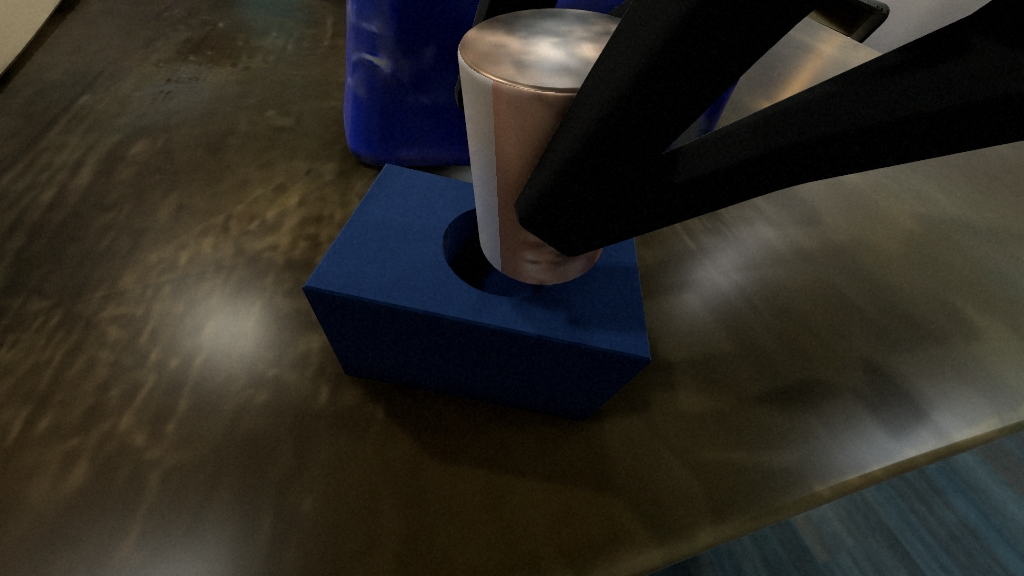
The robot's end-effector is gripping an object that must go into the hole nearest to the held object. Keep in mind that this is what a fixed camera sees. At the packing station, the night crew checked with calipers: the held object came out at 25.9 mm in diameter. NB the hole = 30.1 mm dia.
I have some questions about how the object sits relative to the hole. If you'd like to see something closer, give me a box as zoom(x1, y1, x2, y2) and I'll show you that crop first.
zoom(330, 0, 840, 510)
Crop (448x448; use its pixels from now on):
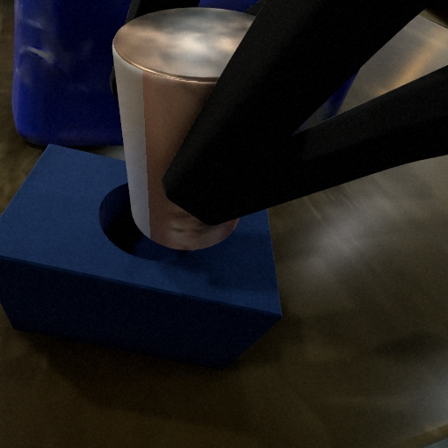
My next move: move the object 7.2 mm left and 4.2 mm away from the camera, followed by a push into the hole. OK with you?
No. Swing the object's top 9 degrees right and 5 degrees away from the camera, pivoting on its bottom. Then make that move, and guide it straight in.
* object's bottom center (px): (185, 208)
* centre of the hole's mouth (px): (154, 216)
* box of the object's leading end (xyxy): [131, 172, 238, 251]
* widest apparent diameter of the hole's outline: 110 px
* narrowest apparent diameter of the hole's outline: 77 px
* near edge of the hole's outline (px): (140, 258)
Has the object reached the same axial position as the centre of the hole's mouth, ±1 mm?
no
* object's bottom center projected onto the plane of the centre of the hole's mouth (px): (176, 234)
